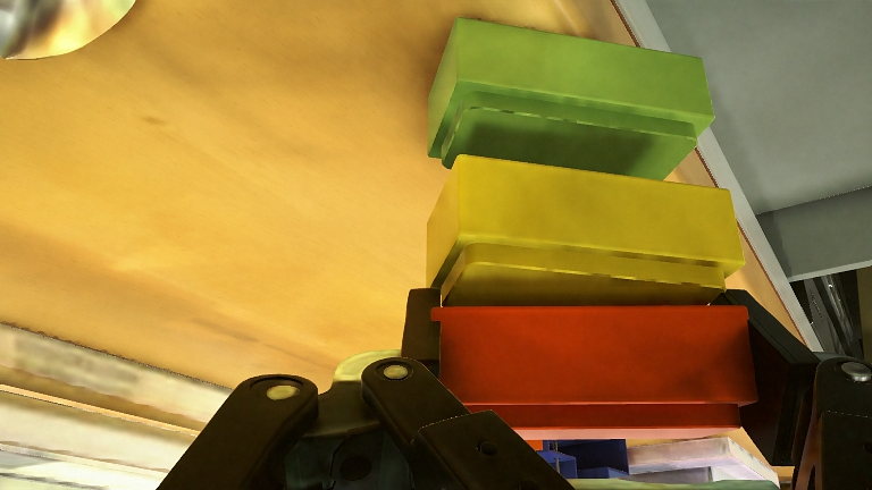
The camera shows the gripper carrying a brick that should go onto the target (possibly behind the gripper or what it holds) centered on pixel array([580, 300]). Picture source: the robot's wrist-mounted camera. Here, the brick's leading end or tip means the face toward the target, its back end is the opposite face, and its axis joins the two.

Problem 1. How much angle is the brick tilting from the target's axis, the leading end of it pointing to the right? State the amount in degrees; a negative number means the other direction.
1
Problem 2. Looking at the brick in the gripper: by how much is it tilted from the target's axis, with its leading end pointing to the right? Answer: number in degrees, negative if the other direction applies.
1
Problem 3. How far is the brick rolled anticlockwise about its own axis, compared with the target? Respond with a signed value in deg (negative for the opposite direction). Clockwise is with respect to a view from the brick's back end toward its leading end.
12
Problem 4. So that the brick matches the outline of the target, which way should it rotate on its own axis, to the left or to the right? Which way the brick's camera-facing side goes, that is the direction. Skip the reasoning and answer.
right
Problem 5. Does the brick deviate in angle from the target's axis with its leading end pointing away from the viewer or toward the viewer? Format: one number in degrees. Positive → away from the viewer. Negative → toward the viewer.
-7
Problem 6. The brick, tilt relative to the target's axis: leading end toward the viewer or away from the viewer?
toward
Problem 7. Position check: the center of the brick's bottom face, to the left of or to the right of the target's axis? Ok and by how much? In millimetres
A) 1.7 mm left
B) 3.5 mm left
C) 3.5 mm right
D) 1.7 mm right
A
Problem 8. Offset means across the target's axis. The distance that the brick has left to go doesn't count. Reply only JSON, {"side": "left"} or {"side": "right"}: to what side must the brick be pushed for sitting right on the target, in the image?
{"side": "right"}
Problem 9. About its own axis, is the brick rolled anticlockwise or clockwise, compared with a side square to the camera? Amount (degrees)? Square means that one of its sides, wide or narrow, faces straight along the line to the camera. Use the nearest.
12° clockwise
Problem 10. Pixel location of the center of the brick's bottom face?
x=574, y=323
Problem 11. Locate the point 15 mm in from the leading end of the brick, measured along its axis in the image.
x=579, y=392
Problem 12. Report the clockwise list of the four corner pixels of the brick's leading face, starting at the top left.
x=431, y=306, x=748, y=304, x=693, y=337, x=430, y=339
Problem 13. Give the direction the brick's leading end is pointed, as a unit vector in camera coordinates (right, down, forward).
[-0.01, -0.94, 0.33]
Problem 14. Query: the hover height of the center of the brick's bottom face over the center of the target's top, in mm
4.8
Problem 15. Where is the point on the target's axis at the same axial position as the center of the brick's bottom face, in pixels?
x=582, y=320
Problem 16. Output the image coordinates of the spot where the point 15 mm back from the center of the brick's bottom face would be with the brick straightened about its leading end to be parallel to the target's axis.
x=580, y=390
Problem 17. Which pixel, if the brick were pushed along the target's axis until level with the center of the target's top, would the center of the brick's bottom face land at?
x=572, y=303
